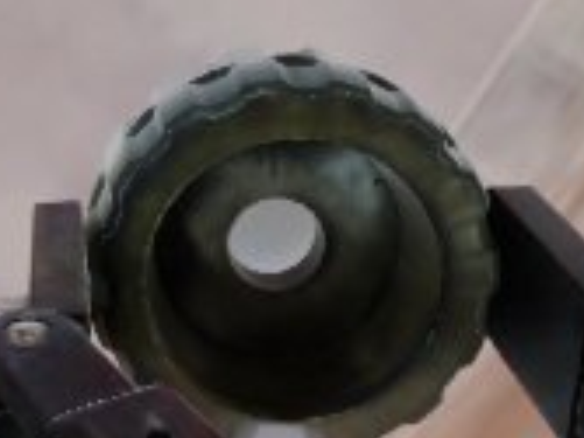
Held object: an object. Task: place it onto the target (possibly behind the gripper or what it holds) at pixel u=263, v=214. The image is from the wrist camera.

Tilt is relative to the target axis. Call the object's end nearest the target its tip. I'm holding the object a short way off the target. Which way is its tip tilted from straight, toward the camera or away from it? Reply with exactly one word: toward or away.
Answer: away
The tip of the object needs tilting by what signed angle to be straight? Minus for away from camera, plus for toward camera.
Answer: +7°
